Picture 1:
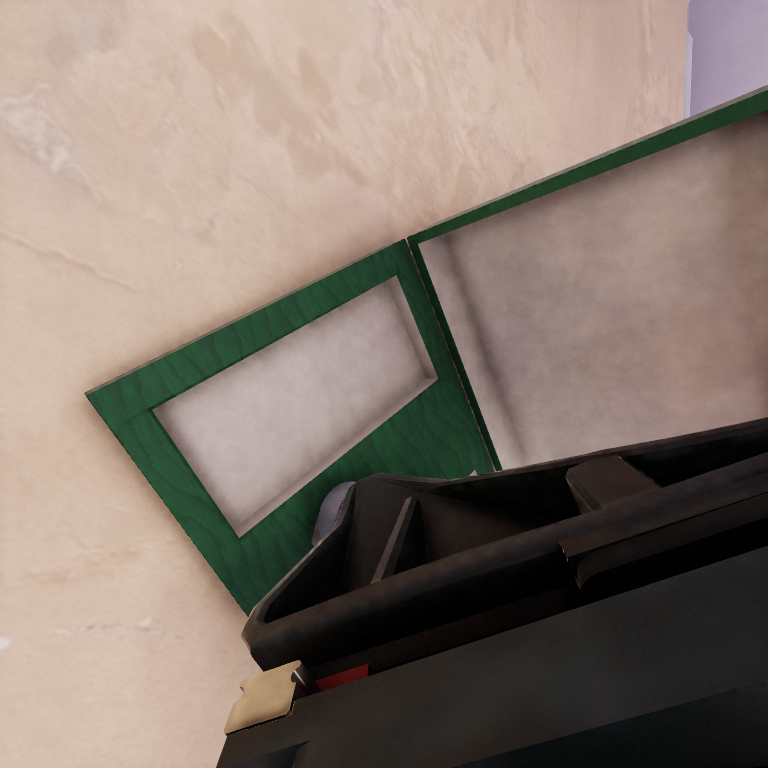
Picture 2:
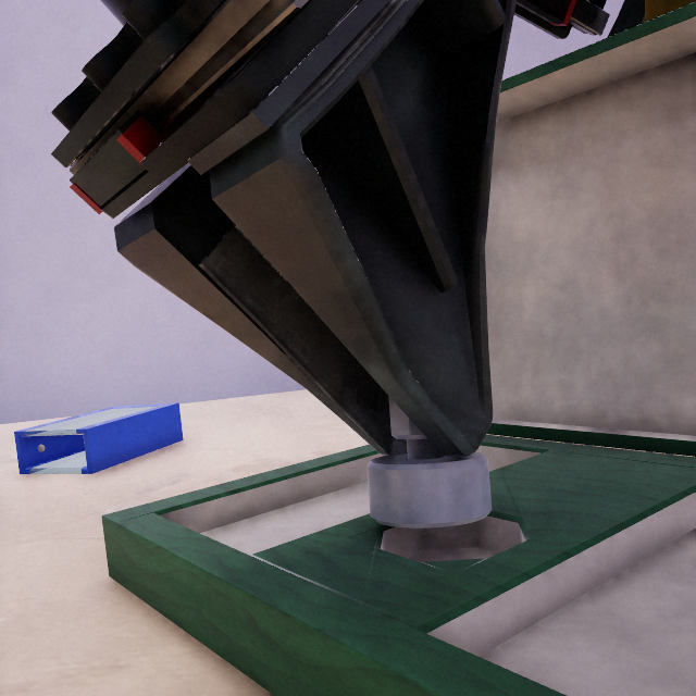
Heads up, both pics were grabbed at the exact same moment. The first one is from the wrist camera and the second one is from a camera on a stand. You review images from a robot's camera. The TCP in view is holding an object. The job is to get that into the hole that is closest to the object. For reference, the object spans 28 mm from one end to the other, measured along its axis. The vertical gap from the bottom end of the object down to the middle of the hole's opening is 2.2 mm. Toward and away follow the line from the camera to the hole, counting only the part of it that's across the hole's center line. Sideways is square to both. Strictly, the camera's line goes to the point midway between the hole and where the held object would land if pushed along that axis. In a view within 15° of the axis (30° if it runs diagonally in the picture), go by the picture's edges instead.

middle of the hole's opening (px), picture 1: (349, 528)
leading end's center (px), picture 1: (347, 517)
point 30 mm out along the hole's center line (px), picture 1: (399, 556)
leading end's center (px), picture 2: (430, 515)
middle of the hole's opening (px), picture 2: (450, 532)
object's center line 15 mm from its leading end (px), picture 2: (425, 445)
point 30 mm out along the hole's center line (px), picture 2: (437, 389)
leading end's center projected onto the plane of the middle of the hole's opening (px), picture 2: (431, 526)
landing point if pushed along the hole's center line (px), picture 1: (343, 515)
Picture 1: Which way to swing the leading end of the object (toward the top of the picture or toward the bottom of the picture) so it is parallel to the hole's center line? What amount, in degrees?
up, 6.7°
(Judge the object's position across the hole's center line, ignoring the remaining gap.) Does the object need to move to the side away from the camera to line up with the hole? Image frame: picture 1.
Yes
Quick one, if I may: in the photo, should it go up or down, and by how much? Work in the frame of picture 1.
Down, 3.0 mm
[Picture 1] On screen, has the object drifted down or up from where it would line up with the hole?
Up
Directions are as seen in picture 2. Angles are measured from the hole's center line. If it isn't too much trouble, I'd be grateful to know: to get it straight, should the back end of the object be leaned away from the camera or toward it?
Toward
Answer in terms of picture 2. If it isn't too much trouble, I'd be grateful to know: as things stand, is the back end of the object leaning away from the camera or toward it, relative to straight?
Away
